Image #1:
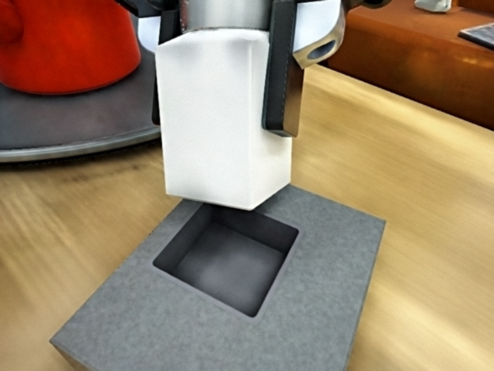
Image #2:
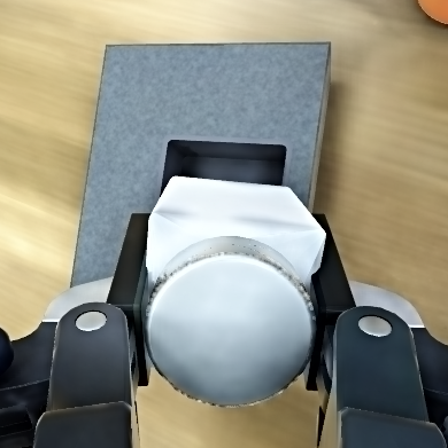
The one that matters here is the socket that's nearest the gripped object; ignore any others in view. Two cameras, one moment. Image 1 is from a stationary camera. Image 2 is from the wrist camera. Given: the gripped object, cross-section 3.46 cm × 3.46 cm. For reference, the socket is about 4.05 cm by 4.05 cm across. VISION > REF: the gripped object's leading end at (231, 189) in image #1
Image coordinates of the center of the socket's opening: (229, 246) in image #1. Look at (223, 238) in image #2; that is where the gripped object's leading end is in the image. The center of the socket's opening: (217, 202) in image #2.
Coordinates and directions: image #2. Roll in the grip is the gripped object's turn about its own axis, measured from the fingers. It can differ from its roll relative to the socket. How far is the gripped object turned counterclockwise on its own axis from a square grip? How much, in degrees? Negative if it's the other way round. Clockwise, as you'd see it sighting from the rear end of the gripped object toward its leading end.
-6

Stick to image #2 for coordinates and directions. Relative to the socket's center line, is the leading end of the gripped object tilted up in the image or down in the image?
Up

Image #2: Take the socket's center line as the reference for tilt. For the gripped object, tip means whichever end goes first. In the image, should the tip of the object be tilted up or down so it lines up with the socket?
down

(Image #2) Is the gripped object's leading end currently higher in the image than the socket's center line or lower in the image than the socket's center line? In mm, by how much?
Lower, 14.5 mm

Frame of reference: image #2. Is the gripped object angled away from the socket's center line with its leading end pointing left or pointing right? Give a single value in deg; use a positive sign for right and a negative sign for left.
-11

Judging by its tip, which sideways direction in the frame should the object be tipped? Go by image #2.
Right
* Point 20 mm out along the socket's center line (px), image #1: (230, 209)
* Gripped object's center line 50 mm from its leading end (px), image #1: (228, 44)
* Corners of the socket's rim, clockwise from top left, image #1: (211, 193), (300, 230), (254, 319), (150, 264)
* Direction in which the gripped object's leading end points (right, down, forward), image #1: [0.00, 0.96, 0.29]
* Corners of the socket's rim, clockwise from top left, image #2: (168, 139), (287, 145), (270, 270), (151, 255)
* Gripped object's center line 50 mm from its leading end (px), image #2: (227, 304)
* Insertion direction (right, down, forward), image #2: [0.29, 0.06, 0.96]
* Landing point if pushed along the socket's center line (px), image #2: (232, 245)
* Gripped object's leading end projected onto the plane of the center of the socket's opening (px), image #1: (230, 214)
